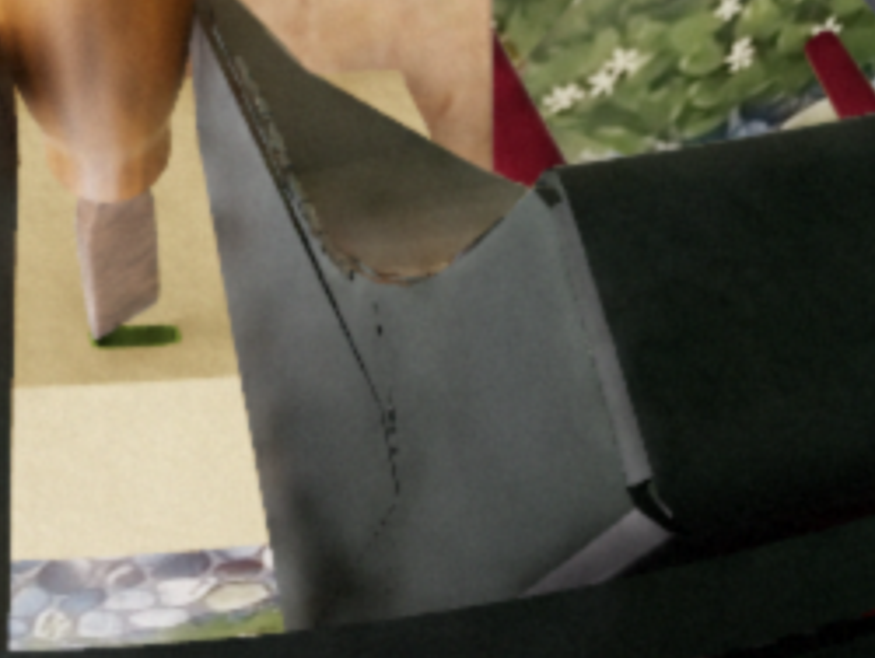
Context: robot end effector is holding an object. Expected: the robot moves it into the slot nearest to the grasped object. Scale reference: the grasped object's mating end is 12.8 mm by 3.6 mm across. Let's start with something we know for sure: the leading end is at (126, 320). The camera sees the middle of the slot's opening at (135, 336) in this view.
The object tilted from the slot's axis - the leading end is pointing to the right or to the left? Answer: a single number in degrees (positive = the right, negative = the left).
+3
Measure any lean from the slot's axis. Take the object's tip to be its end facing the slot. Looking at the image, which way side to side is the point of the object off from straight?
Right
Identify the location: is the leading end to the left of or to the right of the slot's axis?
Left
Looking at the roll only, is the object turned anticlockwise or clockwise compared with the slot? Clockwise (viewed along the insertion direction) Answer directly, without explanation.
Anticlockwise
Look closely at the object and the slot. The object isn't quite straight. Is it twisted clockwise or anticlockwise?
anticlockwise
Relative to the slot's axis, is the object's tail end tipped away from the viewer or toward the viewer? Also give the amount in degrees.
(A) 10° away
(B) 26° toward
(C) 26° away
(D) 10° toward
B
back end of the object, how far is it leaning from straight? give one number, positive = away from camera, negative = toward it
-26°
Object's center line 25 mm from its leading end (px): (121, 271)
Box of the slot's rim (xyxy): [94, 325, 175, 347]
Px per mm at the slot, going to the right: 5.8
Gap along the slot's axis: 4.4 mm
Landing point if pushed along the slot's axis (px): (124, 337)
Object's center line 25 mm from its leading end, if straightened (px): (133, 213)
